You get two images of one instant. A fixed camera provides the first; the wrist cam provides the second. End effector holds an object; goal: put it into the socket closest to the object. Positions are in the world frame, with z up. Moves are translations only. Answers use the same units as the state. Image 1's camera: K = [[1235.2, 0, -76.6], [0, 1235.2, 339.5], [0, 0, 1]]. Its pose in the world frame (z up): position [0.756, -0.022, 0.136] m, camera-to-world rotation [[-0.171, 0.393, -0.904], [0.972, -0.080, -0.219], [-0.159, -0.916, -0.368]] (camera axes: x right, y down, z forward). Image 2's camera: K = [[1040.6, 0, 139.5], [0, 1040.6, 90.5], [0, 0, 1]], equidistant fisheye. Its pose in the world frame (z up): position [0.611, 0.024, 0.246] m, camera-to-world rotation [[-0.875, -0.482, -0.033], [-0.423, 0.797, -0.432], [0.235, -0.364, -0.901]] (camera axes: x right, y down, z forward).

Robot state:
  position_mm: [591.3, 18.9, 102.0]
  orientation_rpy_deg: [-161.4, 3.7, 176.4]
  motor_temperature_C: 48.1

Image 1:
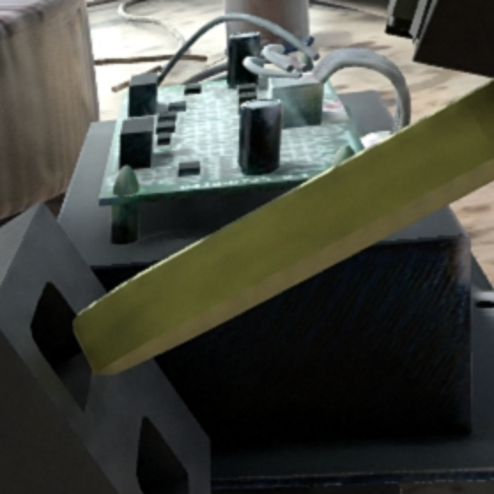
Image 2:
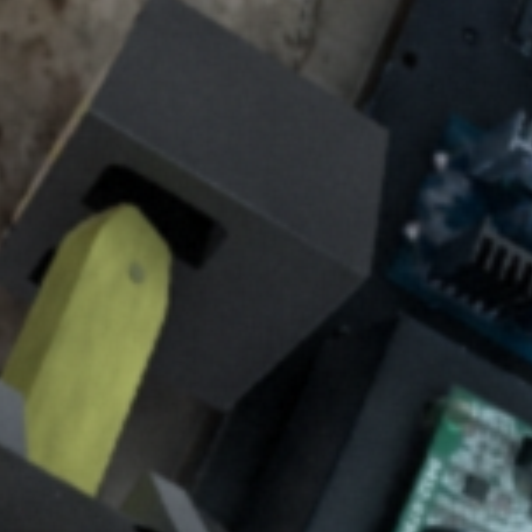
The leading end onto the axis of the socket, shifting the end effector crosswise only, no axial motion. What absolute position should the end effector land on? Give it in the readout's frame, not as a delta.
[589.2, 17.7, 104.3]
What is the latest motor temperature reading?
48.1 C
